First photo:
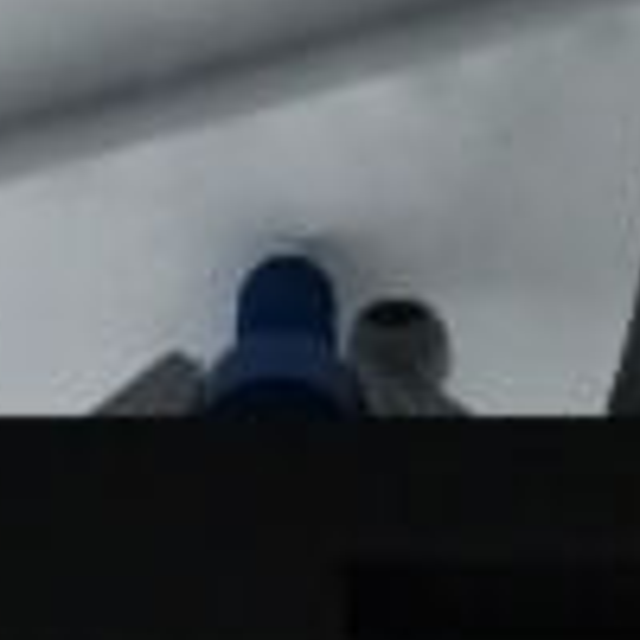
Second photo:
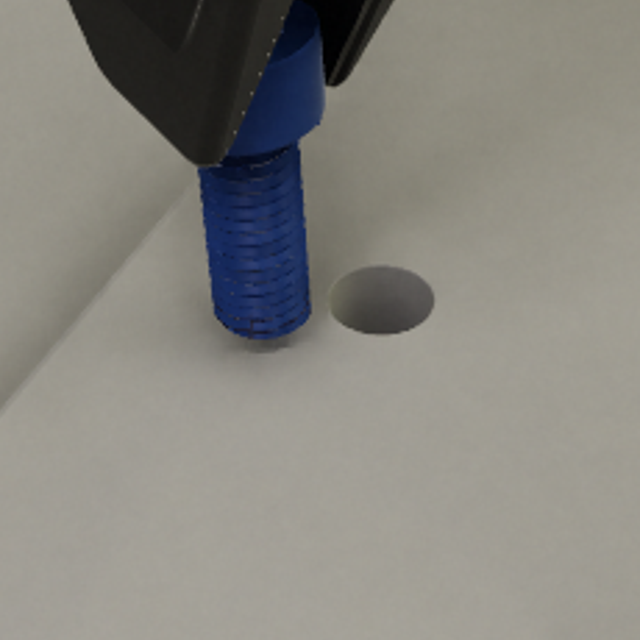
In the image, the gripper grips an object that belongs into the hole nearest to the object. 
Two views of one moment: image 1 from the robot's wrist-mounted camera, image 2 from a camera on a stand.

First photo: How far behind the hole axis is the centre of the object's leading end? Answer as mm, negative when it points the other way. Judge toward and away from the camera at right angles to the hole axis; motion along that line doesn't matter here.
-5.4
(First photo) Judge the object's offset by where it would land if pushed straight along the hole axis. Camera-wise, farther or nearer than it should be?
Nearer
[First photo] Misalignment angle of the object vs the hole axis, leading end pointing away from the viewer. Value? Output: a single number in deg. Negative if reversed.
3
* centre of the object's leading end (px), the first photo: (287, 303)
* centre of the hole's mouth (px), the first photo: (398, 354)
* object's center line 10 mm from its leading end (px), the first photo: (283, 356)
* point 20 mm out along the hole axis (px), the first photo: (409, 487)
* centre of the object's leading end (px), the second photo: (262, 309)
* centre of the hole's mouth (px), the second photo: (380, 298)
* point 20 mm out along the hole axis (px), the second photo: (381, 108)
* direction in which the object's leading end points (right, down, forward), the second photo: [0.06, 0.77, 0.63]
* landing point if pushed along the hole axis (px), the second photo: (263, 327)
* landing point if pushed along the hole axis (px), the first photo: (287, 291)
